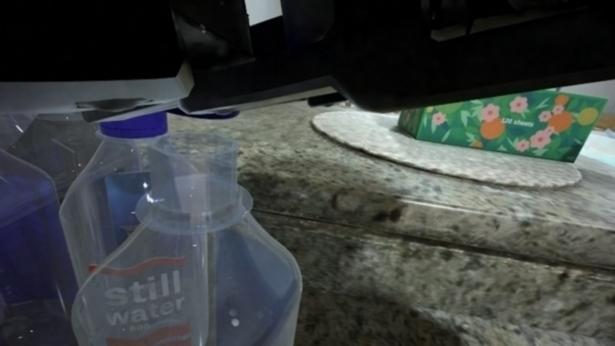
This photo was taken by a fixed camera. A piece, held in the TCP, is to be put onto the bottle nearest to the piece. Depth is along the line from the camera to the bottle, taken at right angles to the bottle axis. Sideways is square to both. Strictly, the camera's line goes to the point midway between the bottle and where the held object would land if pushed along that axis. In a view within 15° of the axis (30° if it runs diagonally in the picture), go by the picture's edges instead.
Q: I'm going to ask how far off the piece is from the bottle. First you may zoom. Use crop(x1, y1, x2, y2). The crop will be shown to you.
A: crop(80, 10, 290, 220)
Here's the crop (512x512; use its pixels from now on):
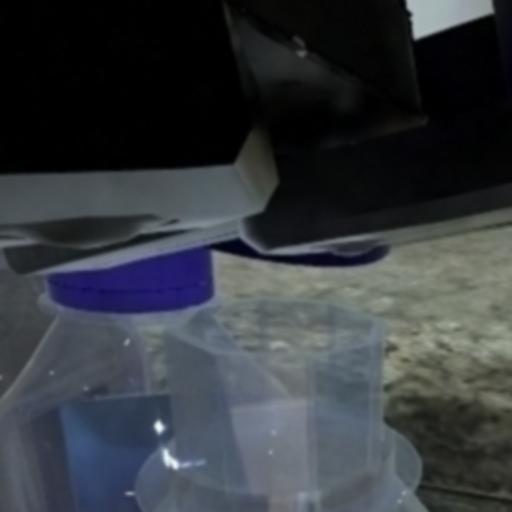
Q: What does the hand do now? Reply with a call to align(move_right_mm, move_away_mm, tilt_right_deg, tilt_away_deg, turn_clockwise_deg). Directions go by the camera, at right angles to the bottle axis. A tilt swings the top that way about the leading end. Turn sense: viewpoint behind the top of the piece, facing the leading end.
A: align(2.1, -4.9, -8, 6, 0)
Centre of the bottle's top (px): (284,323)
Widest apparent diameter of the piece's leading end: 293 px
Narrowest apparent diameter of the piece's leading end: 70 px
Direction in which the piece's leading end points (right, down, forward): [-0.30, 0.87, 0.40]
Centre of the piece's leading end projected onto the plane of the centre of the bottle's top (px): (264,311)
